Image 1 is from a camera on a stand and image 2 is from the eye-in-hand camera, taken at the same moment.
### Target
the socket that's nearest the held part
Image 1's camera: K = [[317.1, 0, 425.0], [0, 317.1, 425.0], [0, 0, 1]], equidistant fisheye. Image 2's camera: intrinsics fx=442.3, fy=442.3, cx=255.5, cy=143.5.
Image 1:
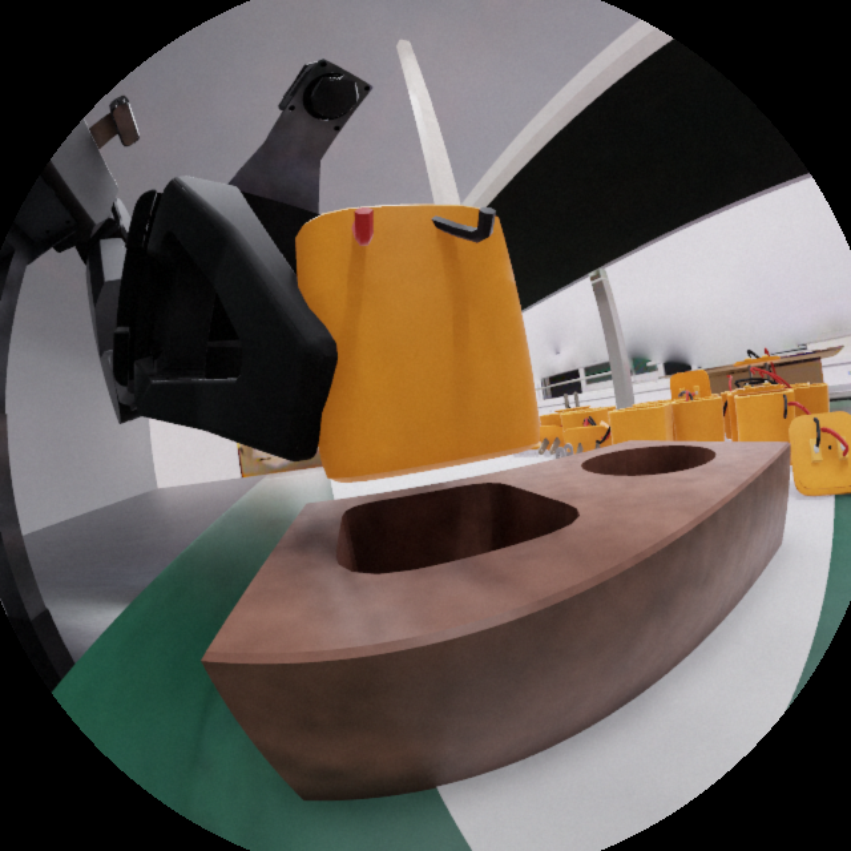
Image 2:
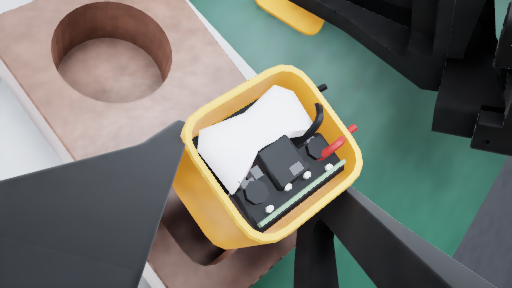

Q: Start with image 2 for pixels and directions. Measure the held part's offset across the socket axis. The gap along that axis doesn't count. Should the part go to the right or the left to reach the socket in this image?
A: The left
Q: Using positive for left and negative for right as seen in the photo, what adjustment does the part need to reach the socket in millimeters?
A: +3 mm
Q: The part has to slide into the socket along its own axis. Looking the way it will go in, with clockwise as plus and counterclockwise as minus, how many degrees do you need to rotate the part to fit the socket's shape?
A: -2°
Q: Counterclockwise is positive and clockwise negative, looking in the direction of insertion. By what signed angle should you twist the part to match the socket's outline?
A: +2°
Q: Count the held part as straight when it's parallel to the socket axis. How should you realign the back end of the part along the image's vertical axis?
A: Tilt it up
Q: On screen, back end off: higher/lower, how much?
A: Lower, 2°
